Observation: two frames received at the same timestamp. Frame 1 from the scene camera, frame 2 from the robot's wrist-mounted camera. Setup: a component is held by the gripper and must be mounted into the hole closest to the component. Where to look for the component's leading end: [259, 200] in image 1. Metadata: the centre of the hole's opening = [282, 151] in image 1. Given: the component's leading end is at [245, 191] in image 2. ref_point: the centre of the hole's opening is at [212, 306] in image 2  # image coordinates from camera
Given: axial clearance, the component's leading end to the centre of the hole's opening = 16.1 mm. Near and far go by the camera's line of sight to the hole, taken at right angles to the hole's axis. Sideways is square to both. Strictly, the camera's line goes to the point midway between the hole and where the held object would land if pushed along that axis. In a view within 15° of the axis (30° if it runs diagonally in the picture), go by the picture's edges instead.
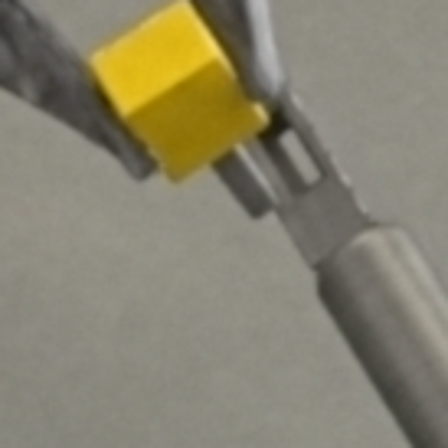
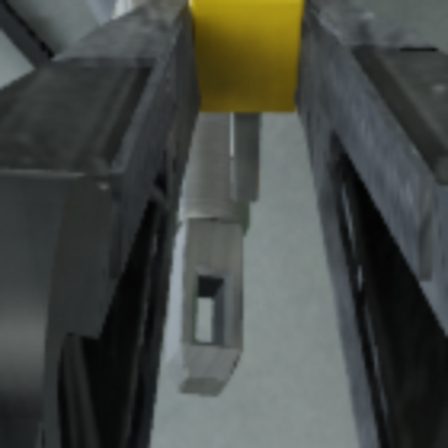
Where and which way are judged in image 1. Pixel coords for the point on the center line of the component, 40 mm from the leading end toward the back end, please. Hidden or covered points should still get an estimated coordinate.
[171, 82]
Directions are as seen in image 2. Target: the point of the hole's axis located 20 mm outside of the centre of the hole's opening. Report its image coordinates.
[251, 242]
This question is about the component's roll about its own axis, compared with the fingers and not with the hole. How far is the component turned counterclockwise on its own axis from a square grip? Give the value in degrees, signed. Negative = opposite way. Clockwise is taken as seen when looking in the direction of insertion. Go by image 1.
-1.0
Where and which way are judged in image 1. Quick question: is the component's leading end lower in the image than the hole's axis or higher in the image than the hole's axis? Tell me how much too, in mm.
Lower, 6 mm
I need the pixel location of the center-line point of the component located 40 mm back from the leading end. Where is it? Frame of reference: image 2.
[247, 14]
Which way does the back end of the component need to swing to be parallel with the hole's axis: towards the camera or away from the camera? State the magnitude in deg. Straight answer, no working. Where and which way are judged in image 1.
Away, 8.8 deg
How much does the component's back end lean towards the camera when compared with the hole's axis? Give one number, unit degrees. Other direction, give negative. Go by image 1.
8.8
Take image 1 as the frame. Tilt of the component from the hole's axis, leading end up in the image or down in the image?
Down
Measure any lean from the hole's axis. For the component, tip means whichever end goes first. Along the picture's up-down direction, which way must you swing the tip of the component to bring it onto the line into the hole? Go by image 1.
Upward
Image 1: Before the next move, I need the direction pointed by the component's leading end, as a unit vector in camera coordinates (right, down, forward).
[0.20, 0.31, 0.93]
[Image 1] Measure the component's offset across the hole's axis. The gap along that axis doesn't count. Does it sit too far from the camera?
No.
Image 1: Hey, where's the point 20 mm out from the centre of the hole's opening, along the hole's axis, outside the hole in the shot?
[202, 124]
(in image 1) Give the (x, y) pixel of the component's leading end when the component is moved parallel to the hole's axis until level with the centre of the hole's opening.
[323, 220]
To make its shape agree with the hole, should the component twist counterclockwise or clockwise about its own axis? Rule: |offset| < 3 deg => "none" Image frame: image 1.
none
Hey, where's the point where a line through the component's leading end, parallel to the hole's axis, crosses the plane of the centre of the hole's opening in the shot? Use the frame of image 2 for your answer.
[215, 244]
